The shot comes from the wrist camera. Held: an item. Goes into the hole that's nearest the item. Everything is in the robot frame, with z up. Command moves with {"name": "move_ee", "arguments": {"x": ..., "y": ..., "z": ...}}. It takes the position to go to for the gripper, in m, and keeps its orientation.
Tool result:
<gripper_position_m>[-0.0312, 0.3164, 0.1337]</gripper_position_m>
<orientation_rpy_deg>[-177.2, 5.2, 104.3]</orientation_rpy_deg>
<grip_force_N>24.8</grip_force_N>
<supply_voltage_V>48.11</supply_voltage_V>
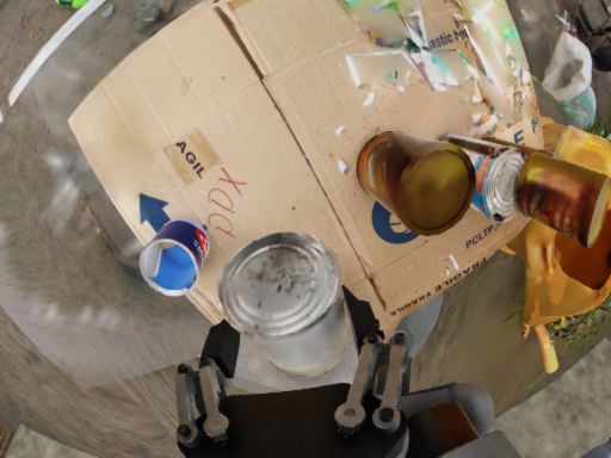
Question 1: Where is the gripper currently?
[-0.0312, 0.3164, 0.1337]
